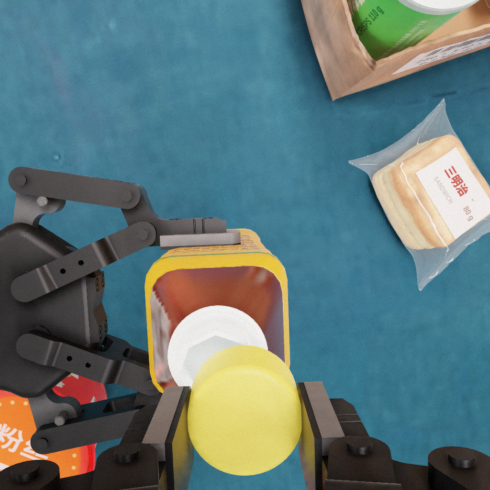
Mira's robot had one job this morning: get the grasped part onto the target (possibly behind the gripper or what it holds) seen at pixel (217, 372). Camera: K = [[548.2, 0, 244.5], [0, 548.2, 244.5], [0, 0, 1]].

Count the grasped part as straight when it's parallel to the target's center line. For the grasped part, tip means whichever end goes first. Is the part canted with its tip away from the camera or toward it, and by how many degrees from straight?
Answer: Tip toward the camera, 2°
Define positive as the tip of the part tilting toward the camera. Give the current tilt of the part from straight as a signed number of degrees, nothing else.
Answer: 2
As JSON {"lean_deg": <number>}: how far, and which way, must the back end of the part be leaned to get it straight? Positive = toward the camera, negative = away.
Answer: {"lean_deg": 2}
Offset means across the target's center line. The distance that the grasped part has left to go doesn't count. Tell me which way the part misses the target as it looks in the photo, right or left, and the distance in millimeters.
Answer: Right, 7.4 millimeters
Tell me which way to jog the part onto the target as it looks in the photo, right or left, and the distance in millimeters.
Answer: Left, 7.4 millimeters
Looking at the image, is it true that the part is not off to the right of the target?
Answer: No
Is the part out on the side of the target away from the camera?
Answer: Yes
